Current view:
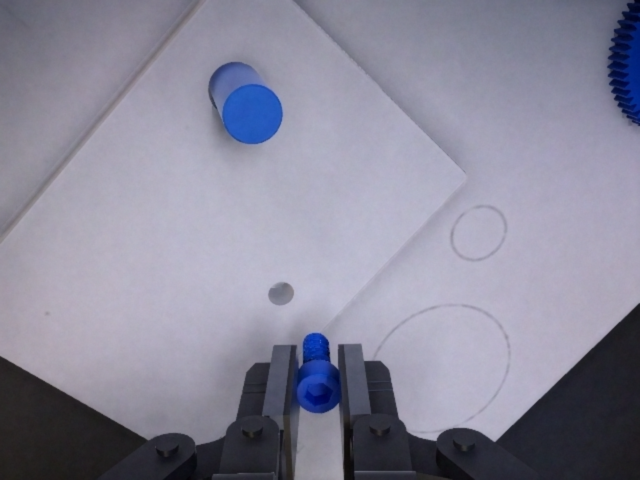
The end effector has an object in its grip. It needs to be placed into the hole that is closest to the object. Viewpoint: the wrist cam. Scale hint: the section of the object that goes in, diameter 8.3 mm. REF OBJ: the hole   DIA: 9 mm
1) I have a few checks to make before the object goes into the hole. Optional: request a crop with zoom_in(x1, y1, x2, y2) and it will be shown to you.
zoom_in(230, 280, 380, 430)
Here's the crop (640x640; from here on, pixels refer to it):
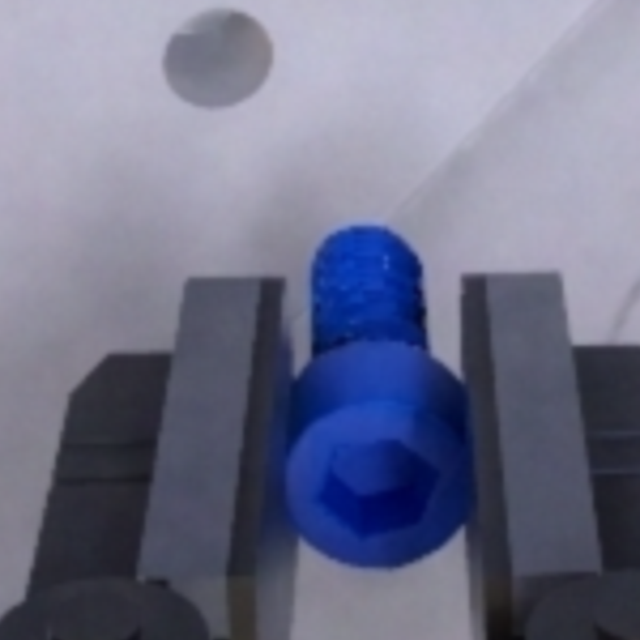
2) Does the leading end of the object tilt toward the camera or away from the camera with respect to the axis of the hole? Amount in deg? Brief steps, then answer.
Leading end at [366, 273]
20 mm back along its center line: [375, 417]
If it were straight, that would be at [429, 424]
The difference has a component of 23.4 px toward the camera
At about 12.13 px/mm, that's 23.4 / 12.13 = 1.9 mm
Its back end leans asin(1.9 / 20) = 5° that way, so its leading end points away from the camera
Final answer: away, 5°
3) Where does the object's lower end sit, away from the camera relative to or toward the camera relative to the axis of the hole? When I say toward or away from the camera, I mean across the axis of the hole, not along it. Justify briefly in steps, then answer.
Leading end at [366, 273], hole at [218, 60]
Gap along the axis ≈ 31.9 mm
Pushed straight in, it lands at [284, 77]
Its miss has a component of 40.2 px away from the camera
Scale that way ≈ 10.56 px/mm
Offset = 40.2 / 10.56 = 3.8 mm
Final answer: away
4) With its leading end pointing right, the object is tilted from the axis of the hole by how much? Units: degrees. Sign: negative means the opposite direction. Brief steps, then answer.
Leading end at [366, 273]
20 mm back along its center line: [375, 417]
If it were straight, that would be at [429, 424]
The difference has a component of 47.4 px left
At about 14.81 px/mm, that's 47.4 / 14.81 = 3.2 mm
Its back end leans asin(3.2 / 20) = 9° that way, so its leading end points right
Final answer: +9
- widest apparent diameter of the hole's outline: 109 px
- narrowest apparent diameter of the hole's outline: 95 px
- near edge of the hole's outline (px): [200, 15]
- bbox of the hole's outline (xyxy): [165, 11, 271, 108]
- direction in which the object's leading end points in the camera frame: [-0.04, -0.35, 0.94]
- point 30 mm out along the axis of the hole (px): [288, 242]
